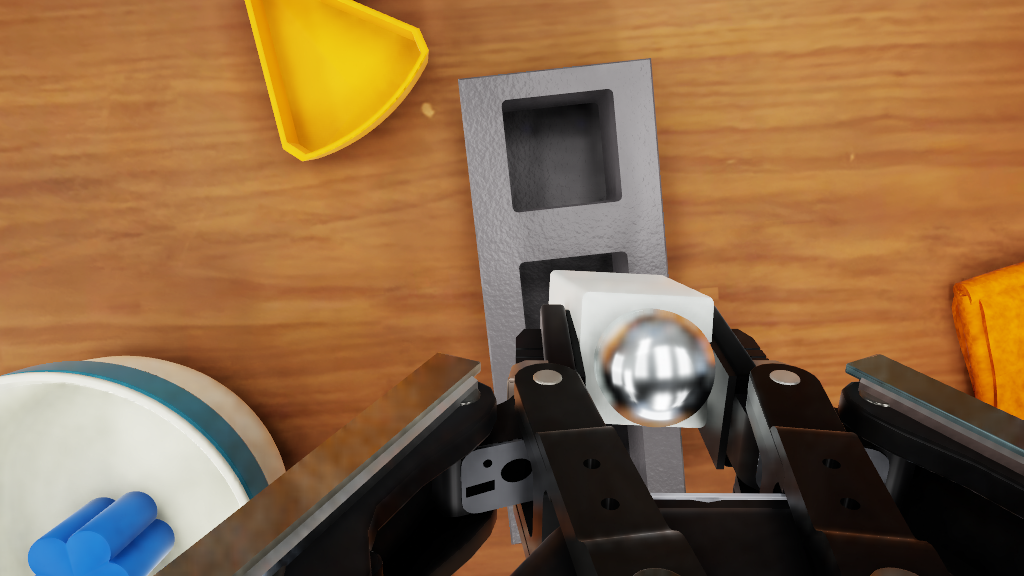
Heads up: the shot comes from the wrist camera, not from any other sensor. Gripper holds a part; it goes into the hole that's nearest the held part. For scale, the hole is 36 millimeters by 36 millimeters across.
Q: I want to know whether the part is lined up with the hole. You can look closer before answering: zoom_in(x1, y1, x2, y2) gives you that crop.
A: zoom_in(450, 180, 740, 470)
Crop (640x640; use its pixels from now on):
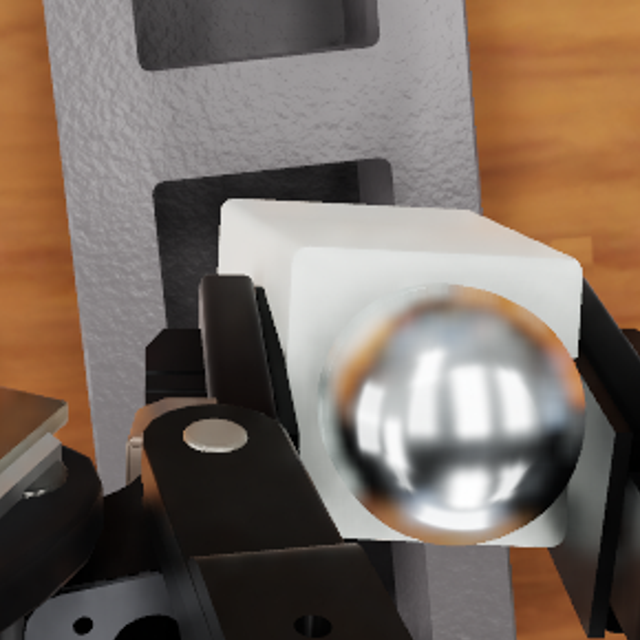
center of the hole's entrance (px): (282, 287)
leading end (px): (342, 331)
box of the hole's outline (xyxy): [151, 156, 411, 416]
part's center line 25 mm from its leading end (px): (371, 353)
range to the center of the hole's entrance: 23.5 cm
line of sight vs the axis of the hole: 11°
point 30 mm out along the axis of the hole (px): (309, 324)
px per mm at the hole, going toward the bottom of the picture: 6.6
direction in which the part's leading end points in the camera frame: [-0.01, -0.05, 1.00]

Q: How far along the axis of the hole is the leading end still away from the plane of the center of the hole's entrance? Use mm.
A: Can't tell exactly from nearly end-on: roughly 8 to 33 mm. A side view would help.
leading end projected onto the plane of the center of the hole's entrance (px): (320, 305)

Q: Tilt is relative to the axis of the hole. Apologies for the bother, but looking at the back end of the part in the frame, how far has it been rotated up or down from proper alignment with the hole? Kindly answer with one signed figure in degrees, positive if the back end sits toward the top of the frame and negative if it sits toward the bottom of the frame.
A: +5°

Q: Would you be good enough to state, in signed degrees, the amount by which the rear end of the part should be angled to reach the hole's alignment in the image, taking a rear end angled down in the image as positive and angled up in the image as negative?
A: +5°

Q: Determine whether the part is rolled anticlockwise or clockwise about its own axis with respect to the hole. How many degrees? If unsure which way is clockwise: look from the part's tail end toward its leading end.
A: clockwise, 9°

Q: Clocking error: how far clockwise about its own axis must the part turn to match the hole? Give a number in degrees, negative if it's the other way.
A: -9

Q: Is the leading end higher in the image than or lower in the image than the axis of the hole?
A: lower

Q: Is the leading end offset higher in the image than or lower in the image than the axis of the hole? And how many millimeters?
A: lower, 2.8 mm

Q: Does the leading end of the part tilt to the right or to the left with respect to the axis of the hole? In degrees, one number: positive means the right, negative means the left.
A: 1

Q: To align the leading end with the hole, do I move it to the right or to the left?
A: left

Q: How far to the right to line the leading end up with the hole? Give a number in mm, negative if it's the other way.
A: -5.8

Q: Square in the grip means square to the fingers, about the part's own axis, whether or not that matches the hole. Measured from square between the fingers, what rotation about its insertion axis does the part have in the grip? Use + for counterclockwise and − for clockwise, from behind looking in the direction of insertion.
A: -3°

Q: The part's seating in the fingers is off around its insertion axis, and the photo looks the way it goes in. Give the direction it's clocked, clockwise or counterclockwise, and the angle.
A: clockwise, 3°
